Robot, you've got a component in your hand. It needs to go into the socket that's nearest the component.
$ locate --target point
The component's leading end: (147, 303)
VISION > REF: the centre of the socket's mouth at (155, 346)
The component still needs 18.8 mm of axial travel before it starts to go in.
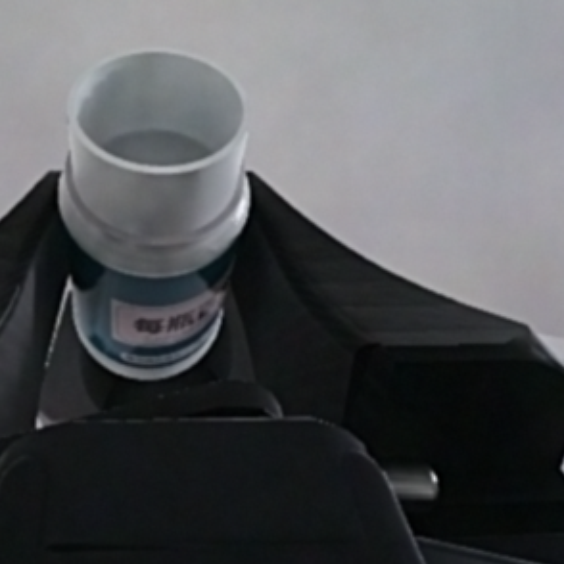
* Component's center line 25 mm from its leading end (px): (150, 247)
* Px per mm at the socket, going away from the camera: 3.5
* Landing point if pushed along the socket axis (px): (154, 347)
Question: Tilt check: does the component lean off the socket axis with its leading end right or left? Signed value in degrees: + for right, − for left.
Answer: -5.9
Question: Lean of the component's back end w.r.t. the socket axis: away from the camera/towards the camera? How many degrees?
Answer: Towards, 9.5°
